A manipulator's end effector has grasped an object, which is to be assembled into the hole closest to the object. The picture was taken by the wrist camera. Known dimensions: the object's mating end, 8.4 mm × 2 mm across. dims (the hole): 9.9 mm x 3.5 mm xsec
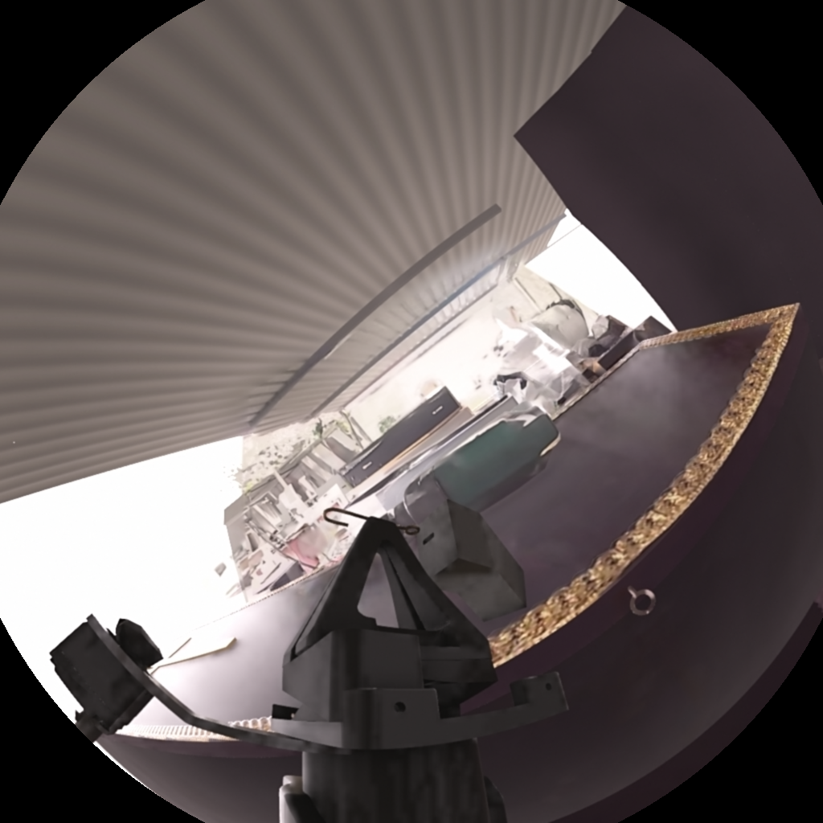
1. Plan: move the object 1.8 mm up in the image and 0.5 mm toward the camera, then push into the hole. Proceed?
No. That move goes the wrong way. Swing the object's rear end 8° up in the image and 3° toward the camera, pivoting on its leading end. Move the object 1.8 mm down in the image and 0.5 mm toward the camera. Then guide it straight in.

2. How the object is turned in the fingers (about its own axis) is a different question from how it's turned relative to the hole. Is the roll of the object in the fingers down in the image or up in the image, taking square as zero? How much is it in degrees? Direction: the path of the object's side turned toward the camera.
Hard to tell from this view: probably between 20° up and 8° down. A closer look or another angle would help.

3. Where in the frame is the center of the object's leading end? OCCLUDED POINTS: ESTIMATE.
(419, 531)

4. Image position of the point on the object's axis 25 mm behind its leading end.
(374, 521)

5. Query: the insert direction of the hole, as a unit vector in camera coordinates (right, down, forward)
[0.81, 0.47, 0.34]

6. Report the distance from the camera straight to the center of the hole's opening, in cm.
17.1 cm

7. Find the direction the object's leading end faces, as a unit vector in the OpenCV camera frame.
[0.88, 0.34, 0.33]

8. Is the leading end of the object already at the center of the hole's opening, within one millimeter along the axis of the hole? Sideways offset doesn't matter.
no

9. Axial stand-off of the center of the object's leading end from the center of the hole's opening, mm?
6.6 mm

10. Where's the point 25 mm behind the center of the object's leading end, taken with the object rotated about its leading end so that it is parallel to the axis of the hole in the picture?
(378, 515)

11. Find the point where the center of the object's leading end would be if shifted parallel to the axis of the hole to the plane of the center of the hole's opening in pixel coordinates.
(429, 535)
